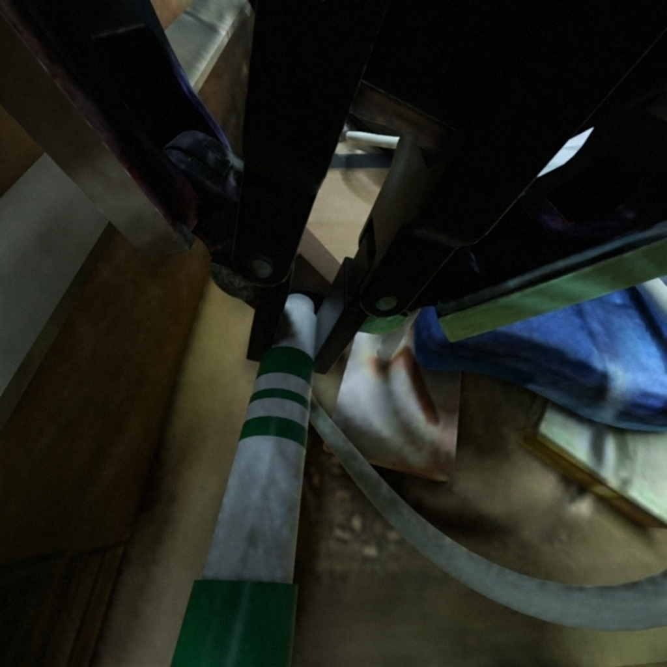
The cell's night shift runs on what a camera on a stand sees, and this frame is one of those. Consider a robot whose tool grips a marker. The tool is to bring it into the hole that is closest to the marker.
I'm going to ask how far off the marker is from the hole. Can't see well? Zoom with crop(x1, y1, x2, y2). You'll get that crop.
crop(190, 230, 440, 480)
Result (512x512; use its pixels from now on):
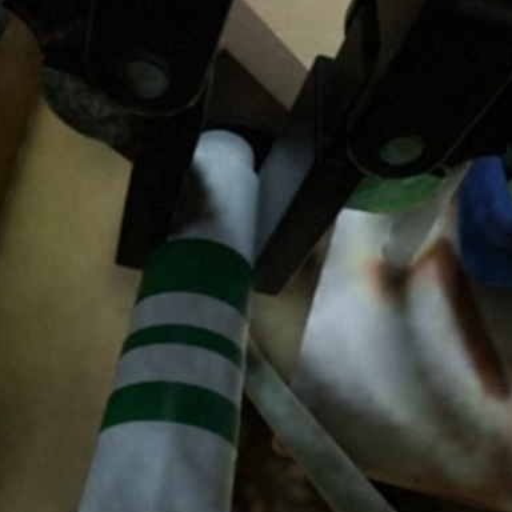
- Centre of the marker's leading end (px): (220, 157)
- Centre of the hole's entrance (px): (233, 161)
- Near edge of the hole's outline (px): (239, 124)
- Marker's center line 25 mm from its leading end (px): (203, 254)
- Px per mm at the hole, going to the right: 4.9
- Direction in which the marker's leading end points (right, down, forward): [0.03, -0.72, 0.70]
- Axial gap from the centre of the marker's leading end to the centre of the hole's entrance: 0.2 cm
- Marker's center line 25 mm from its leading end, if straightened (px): (206, 254)
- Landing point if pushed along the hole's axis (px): (221, 150)
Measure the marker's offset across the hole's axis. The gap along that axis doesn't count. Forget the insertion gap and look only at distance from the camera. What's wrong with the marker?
Too close to the camera.
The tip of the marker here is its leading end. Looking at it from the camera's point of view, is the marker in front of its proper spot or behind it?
front
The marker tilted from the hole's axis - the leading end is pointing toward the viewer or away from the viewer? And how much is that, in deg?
0°
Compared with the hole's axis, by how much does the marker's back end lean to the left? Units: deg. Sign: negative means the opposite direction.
+1
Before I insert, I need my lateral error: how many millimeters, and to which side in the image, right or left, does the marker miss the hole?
3 mm, left
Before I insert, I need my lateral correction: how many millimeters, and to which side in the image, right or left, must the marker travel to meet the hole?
3 mm, right
